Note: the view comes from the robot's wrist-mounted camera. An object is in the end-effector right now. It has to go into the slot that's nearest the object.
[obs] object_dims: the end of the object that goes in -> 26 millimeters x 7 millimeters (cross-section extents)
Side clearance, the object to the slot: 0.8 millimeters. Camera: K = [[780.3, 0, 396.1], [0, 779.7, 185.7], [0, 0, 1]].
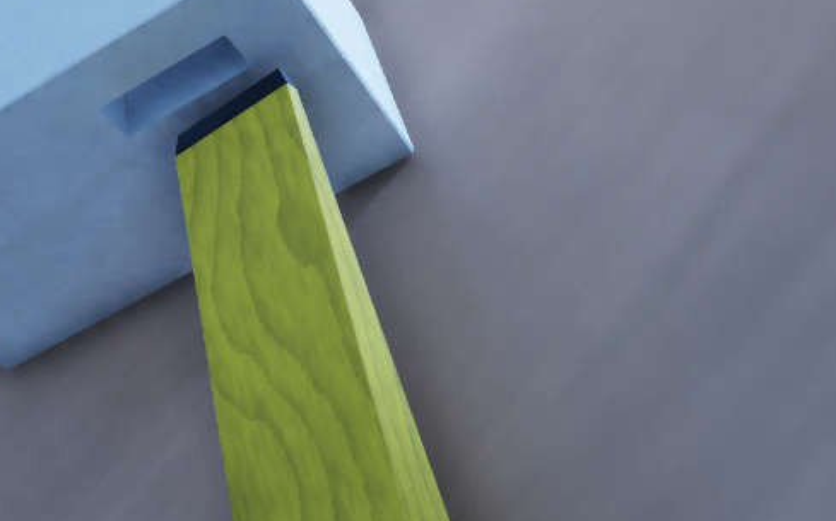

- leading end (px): (229,102)
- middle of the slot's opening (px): (174,88)
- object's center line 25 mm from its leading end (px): (259,219)
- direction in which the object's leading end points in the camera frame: [-0.30, -0.82, 0.48]
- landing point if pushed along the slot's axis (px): (225,85)

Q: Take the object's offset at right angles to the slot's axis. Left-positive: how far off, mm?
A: -9.1 mm

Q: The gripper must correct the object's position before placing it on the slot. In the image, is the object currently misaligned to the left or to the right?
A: To the right

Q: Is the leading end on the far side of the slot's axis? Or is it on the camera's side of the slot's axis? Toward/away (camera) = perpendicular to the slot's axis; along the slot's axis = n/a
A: far side

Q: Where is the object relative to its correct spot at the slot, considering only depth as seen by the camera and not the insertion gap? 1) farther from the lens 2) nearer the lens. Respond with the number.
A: 1

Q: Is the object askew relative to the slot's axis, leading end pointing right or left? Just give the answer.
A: left

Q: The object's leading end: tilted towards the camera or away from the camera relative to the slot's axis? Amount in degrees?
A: 11° towards

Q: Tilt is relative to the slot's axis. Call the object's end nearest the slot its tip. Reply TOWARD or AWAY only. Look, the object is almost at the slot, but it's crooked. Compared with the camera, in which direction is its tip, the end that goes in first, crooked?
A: TOWARD

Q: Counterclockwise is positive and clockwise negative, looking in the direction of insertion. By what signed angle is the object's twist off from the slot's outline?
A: +8°

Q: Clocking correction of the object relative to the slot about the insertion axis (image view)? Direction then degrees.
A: CW 8 deg

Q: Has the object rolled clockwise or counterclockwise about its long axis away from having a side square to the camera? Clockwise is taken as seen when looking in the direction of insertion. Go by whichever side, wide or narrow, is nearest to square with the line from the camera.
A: counterclockwise
